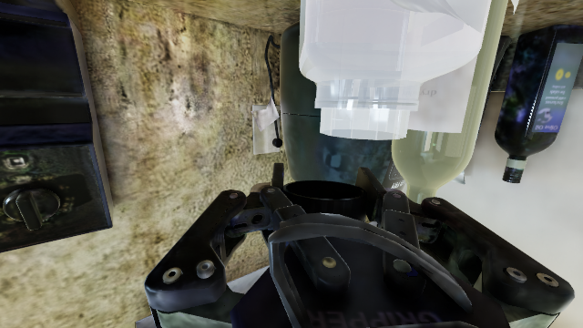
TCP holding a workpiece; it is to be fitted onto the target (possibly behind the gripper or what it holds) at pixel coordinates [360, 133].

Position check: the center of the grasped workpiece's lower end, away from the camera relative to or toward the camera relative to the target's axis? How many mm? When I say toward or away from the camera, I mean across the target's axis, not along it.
Hard to tell from this view: somewhere between 14.0 mm toward and 5.0 mm away. A closer look or another angle would help.

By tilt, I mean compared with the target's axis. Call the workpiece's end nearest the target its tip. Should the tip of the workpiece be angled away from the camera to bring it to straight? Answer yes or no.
no

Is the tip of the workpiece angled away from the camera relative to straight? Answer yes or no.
yes

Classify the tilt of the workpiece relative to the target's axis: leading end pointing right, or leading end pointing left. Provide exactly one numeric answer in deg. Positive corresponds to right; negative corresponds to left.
-1.2

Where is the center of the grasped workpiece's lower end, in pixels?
x=323, y=188

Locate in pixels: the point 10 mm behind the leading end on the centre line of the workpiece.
x=323, y=203

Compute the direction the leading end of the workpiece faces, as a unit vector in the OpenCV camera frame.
[0.03, -0.99, -0.13]

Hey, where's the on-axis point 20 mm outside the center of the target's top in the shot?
x=357, y=165

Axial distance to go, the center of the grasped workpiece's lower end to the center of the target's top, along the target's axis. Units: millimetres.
37.5 mm

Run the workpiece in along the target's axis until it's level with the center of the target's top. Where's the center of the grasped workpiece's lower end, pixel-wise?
x=327, y=131

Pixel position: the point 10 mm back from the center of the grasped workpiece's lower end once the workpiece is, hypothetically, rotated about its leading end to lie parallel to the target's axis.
x=323, y=202
